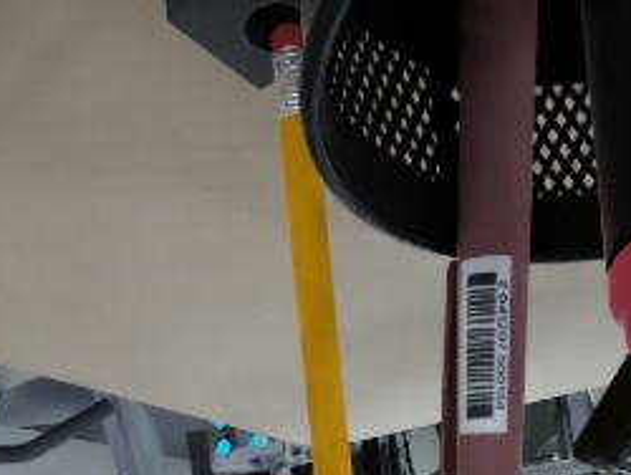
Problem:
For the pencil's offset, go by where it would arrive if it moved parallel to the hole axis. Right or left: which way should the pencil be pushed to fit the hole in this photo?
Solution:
It should be pushed to the left.
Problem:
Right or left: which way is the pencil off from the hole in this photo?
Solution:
It's off to the right.
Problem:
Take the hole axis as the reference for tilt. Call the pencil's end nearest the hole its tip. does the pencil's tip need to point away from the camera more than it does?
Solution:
yes
